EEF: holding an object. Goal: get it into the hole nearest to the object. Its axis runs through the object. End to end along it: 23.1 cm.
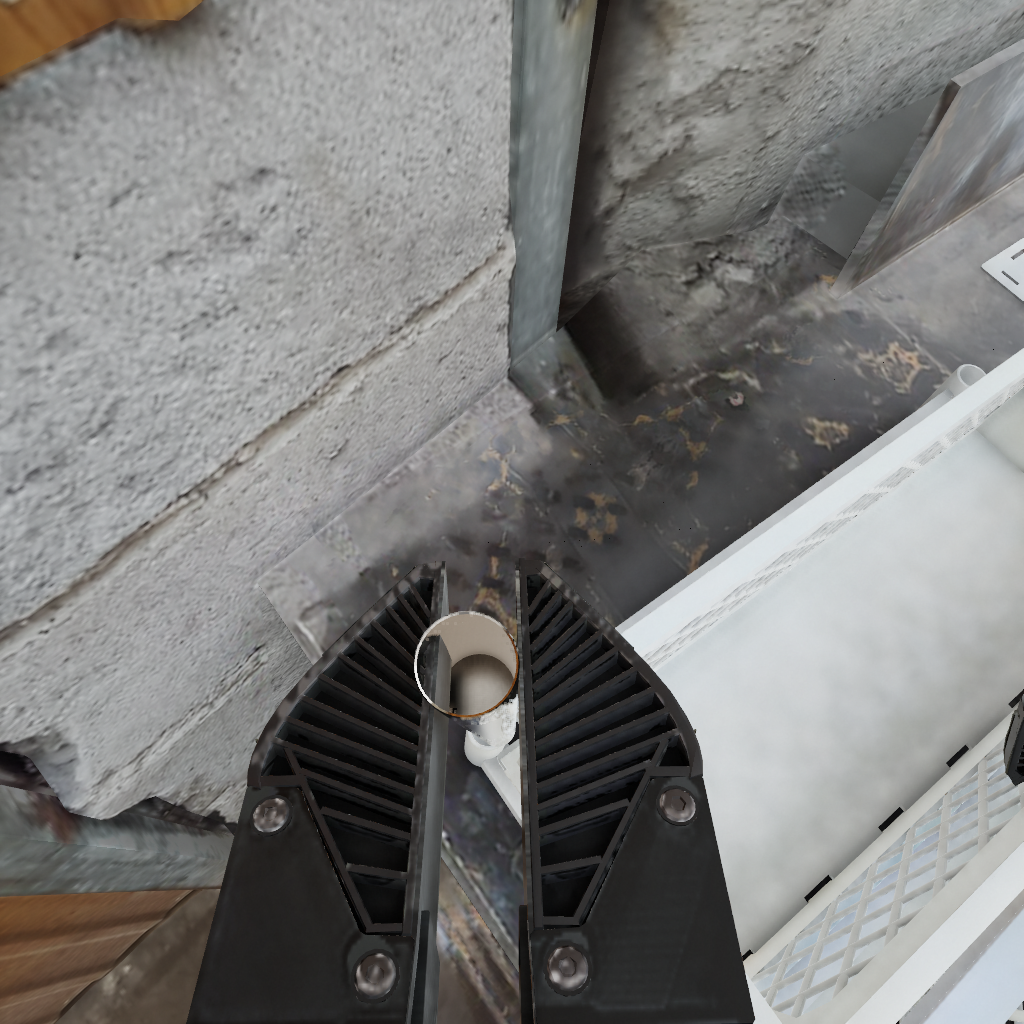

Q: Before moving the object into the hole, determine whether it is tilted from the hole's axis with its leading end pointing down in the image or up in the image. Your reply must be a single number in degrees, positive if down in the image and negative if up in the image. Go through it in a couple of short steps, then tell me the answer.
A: Leading end at (497, 727)
50 mm back along its center line: (495, 722)
If it were straight, that would be at (505, 702)
The difference has a component of 20.0 px down in the image
At about 2.71 px/mm, that's 20.0 / 2.71 = 7.4 mm
Its back end leans asin(7.4 / 50) = 9° that way, so its leading end points up in the image
Final answer: -9

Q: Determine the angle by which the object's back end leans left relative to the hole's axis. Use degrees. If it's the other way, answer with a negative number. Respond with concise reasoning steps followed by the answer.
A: Leading end at (497, 727)
50 mm back along its center line: (495, 722)
If it were straight, that would be at (505, 702)
The difference has a component of 10.2 px left
At about 2.67 px/mm, that's 10.2 / 2.67 = 3.8 mm
Its back end leans asin(3.8 / 50) = 4° that way, so its leading end points right
Final answer: 4

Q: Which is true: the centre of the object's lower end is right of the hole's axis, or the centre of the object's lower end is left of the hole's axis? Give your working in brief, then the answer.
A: Leading end at (497, 727), hole at (488, 728)
Gap along the axis ≈ 29.4 mm
Pushed straight in, it lands at (493, 739)
Its miss has a component of 5.7 px right
Scale that way ≈ 2.12 px/mm
Offset = 5.7 / 2.12 = 2.7 mm
Final answer: right

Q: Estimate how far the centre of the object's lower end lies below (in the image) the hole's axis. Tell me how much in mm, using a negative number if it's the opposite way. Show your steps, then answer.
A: Leading end at (497, 727), hole at (488, 728)
Gap along the axis ≈ 29.4 mm
Pushed straight in, it lands at (493, 739)
Its miss has a component of 11.5 px down in the image
Scale that way ≈ 2.18 px/mm
Offset = 11.5 / 2.18 = 5.3 mm
Final answer: 5.3

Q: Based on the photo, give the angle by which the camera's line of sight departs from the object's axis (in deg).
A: 2°

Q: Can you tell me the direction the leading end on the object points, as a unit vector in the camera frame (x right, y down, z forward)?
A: [0.00, 0.31, 0.95]

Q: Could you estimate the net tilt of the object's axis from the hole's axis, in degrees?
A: 10°
